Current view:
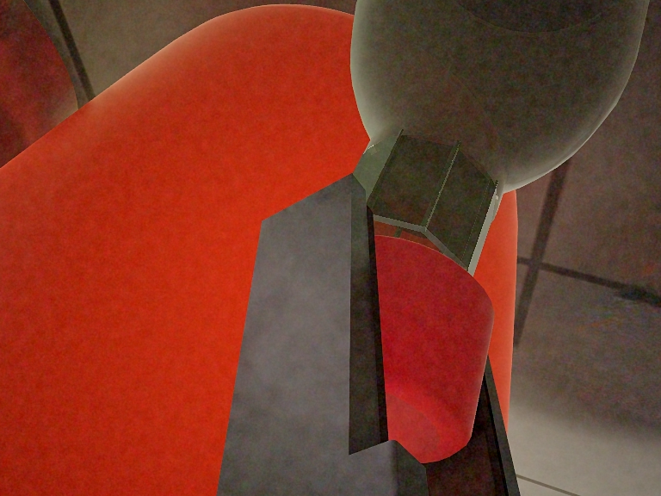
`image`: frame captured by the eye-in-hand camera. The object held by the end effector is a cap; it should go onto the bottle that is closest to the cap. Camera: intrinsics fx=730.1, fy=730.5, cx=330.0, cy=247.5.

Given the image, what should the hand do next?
Tilt the cap's rear end 5 degrees to the left, pivoting on its leading end. Move the cap 0.002 m to the left. Then slide it straight on.
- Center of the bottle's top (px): x=393, y=268
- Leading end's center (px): x=397, y=291
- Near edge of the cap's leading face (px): x=420, y=237
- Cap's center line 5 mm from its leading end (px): x=389, y=316
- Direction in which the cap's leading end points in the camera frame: [0.29, -0.77, 0.57]
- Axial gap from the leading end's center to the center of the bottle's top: 0.004 m
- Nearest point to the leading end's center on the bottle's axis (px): x=385, y=287
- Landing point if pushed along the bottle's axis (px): x=405, y=271
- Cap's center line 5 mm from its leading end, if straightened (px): x=387, y=315
